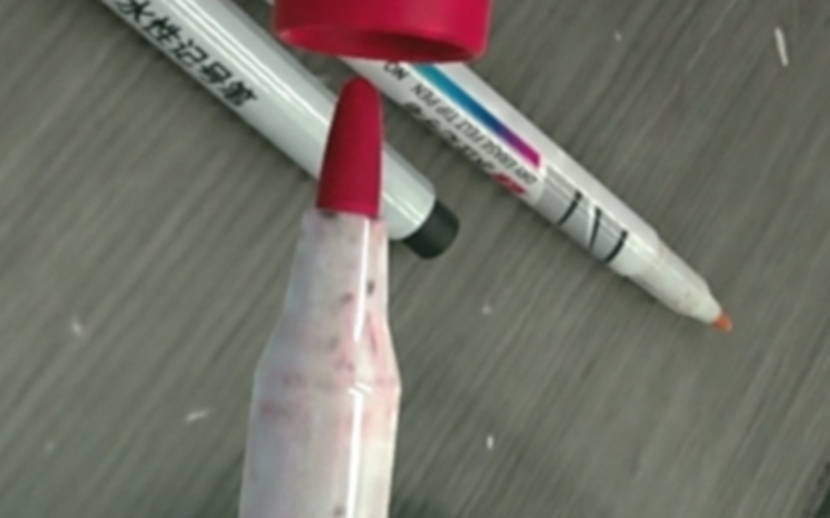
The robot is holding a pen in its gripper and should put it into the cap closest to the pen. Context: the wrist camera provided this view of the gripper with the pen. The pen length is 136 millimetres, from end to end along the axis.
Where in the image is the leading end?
(361, 77)
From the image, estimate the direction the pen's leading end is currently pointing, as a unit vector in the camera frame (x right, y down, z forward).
[0.12, -0.98, -0.17]
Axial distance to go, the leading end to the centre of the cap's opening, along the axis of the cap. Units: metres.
0.0014 m
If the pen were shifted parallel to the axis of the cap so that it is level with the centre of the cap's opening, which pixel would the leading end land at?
(364, 50)
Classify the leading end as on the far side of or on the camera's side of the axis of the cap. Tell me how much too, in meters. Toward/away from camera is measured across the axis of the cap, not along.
0.0019 m to the far side
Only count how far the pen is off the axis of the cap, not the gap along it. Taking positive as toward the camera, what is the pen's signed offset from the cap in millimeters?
-1.9 mm
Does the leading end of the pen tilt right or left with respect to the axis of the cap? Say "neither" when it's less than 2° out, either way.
neither
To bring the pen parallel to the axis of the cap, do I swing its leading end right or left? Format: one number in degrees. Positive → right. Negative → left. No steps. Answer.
-1
